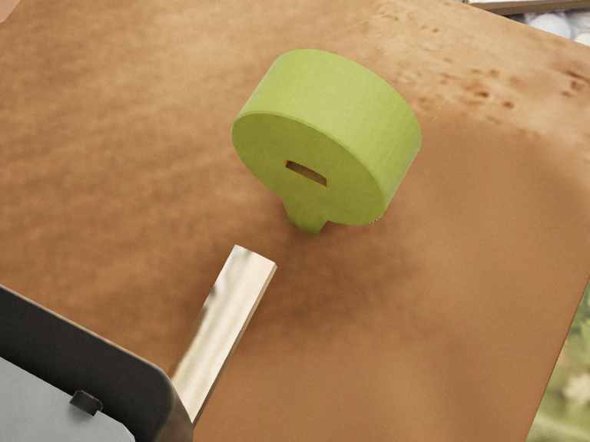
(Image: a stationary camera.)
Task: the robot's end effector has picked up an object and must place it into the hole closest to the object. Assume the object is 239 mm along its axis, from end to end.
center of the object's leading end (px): (255, 255)
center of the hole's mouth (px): (306, 172)
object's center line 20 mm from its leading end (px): (222, 319)
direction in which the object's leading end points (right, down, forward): [0.44, -0.86, 0.24]
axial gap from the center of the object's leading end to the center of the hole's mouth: 29.9 mm
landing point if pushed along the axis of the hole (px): (306, 172)
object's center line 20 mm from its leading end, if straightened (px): (218, 314)
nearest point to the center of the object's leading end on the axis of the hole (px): (255, 254)

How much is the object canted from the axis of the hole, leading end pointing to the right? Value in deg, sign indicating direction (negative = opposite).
-4.0

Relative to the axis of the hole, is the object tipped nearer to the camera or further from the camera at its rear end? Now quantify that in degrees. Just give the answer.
9.2 deg further

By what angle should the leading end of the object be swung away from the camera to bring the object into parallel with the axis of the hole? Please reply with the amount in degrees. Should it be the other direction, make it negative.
9.2
